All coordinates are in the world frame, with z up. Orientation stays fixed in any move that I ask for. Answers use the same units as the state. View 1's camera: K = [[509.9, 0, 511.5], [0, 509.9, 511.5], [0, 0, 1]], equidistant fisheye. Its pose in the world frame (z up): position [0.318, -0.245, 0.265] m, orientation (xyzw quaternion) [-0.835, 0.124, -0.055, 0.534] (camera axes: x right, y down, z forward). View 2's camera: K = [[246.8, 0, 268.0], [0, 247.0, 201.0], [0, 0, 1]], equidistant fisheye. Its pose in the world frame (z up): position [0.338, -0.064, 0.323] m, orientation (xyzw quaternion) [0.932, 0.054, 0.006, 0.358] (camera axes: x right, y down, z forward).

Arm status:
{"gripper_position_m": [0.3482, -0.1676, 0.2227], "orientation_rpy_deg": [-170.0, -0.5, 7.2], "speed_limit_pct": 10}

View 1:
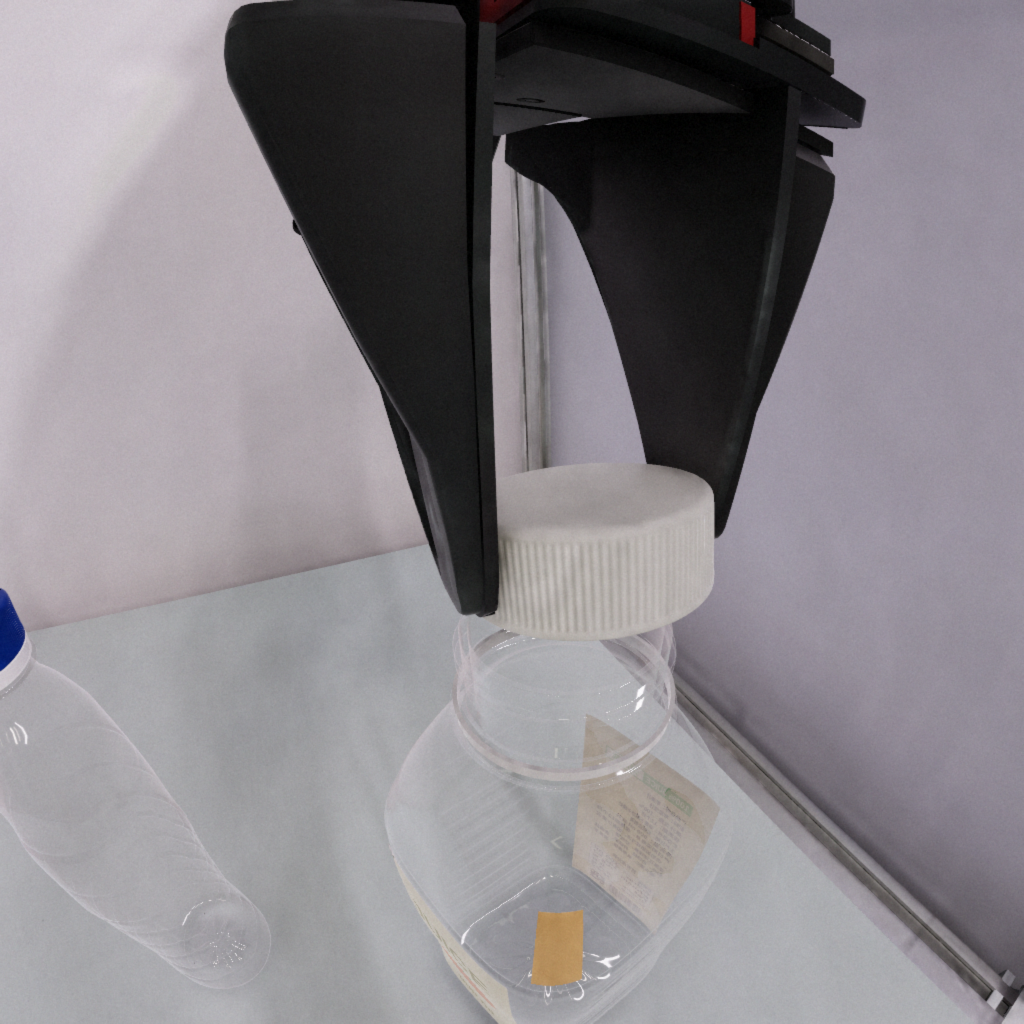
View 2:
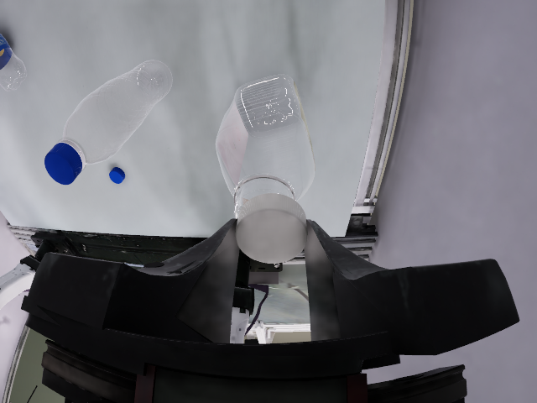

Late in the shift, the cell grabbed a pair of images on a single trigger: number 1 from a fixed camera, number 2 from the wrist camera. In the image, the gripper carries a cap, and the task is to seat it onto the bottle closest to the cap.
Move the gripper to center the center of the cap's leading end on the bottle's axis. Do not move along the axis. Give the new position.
[0.3428, -0.1703, 0.2227]

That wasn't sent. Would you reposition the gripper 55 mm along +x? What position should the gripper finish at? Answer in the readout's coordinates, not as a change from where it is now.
[0.4032, -0.1676, 0.2227]
